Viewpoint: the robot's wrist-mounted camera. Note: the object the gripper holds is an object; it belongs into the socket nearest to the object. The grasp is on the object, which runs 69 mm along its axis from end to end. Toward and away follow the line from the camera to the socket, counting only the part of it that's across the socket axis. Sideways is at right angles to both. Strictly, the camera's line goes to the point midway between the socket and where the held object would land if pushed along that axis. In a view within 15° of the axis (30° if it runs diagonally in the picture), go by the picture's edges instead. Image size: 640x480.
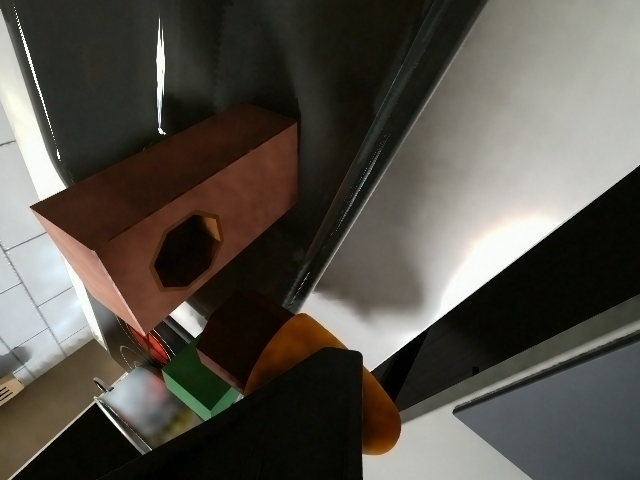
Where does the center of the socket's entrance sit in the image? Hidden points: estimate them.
[190, 252]
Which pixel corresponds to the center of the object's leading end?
[227, 324]
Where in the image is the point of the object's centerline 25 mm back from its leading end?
[281, 360]
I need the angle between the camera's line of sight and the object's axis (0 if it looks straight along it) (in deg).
64
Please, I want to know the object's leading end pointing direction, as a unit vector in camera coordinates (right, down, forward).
[-0.84, -0.42, 0.35]
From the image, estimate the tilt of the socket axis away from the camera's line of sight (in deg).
52
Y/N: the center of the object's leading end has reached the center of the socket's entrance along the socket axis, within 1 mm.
no
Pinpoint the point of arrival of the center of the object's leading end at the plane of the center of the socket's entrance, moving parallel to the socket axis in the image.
[172, 287]
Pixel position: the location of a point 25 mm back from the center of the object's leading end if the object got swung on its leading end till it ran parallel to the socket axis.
[281, 360]
